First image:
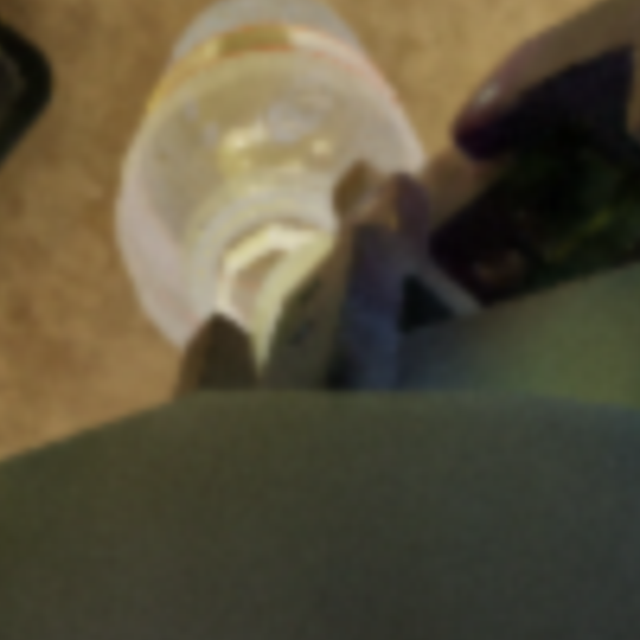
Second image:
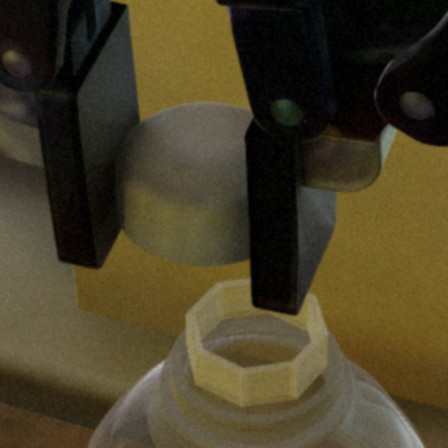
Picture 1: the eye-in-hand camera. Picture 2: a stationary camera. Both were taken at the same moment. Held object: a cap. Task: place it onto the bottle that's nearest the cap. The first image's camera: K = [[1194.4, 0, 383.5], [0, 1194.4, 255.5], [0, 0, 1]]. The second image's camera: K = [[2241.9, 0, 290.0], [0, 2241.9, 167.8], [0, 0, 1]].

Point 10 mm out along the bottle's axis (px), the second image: (256, 277)
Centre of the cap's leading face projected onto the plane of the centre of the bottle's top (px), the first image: (339, 277)

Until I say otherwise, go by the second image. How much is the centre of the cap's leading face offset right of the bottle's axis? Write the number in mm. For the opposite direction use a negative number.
-7.5

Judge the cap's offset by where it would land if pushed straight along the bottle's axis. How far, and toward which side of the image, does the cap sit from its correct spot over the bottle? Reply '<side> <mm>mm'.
left 7.5mm
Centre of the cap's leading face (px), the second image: (207, 206)
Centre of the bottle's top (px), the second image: (256, 323)
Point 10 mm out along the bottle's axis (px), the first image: (287, 327)
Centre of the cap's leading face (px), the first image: (348, 321)

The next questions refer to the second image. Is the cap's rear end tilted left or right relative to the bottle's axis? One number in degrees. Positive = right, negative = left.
0
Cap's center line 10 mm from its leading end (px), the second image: (206, 157)
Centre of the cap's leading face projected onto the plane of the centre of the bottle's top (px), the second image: (208, 296)
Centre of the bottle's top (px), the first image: (285, 304)

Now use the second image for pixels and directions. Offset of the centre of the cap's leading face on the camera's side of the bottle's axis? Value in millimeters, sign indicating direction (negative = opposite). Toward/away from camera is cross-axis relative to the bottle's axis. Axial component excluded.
-6.4

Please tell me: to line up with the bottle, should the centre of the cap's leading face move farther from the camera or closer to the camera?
Closer
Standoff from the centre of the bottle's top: 19.2 mm
